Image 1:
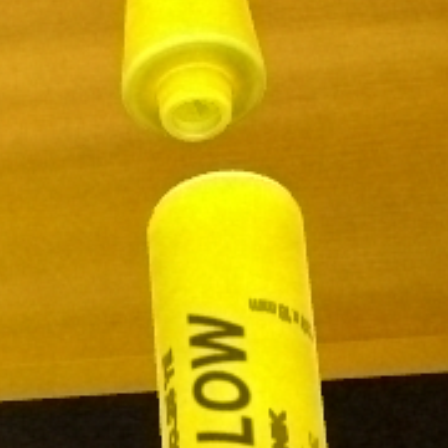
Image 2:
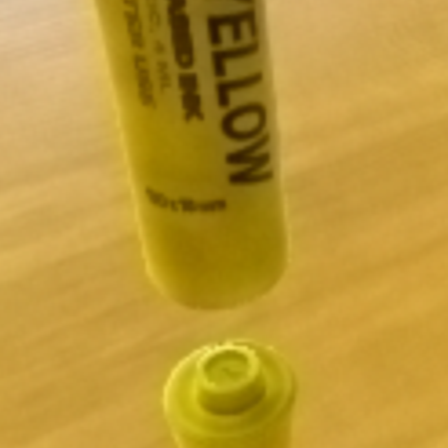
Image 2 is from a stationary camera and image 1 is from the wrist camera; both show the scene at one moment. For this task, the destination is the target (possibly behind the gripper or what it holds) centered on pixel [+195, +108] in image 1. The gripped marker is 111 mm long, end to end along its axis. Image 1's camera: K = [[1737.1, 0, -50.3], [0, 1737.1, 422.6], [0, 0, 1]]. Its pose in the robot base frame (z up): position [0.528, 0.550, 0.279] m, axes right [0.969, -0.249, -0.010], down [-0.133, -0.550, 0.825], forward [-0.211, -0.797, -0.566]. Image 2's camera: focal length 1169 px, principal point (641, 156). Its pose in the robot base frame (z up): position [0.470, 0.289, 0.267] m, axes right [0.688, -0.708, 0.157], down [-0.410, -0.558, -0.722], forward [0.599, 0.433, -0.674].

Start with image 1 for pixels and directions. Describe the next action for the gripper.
Move the gripped marker 2 mm left and 3 mm away from the camera. Then push it straight on.
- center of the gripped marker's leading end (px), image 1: (223, 218)
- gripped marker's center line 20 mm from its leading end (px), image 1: (235, 353)
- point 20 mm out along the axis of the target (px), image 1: (207, 227)
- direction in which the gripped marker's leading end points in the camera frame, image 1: [0.02, -0.83, 0.56]
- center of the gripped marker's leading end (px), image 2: (220, 261)
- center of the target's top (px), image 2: (228, 375)
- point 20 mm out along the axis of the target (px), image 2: (216, 286)
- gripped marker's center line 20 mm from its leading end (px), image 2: (205, 154)
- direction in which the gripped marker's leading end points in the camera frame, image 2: [-0.15, 0.72, 0.68]
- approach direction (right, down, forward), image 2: [-0.16, 0.72, 0.67]
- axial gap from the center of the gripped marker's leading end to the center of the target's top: 21 mm
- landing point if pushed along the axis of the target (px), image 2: (233, 357)
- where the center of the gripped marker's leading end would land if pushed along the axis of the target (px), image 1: (210, 92)
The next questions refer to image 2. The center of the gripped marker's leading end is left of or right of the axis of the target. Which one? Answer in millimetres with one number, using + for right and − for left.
1
